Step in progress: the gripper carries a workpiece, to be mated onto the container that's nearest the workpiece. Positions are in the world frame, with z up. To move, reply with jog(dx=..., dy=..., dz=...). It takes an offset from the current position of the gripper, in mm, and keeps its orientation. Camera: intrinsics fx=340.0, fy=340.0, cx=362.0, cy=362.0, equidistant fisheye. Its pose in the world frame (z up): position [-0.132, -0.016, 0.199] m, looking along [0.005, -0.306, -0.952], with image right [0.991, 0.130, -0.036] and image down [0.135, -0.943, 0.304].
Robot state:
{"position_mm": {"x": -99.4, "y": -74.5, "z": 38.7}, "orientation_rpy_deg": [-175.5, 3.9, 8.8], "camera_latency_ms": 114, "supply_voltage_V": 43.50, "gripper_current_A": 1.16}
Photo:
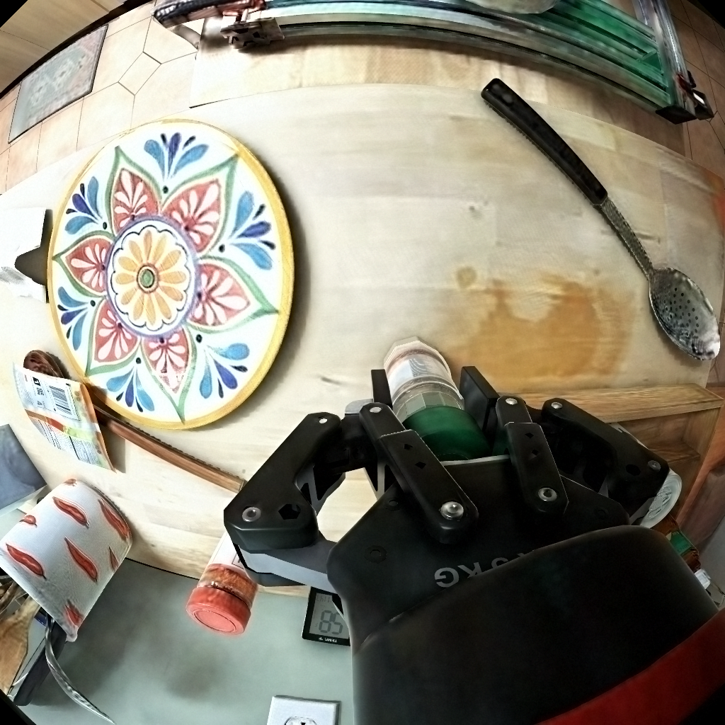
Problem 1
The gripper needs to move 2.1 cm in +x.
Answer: jog(dx=21.0, dy=0.0, dz=0.0)
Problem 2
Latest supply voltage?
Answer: 43.50 V
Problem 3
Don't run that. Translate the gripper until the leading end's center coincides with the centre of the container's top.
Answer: jog(dx=1.0, dy=-2.0, dz=-8.5)
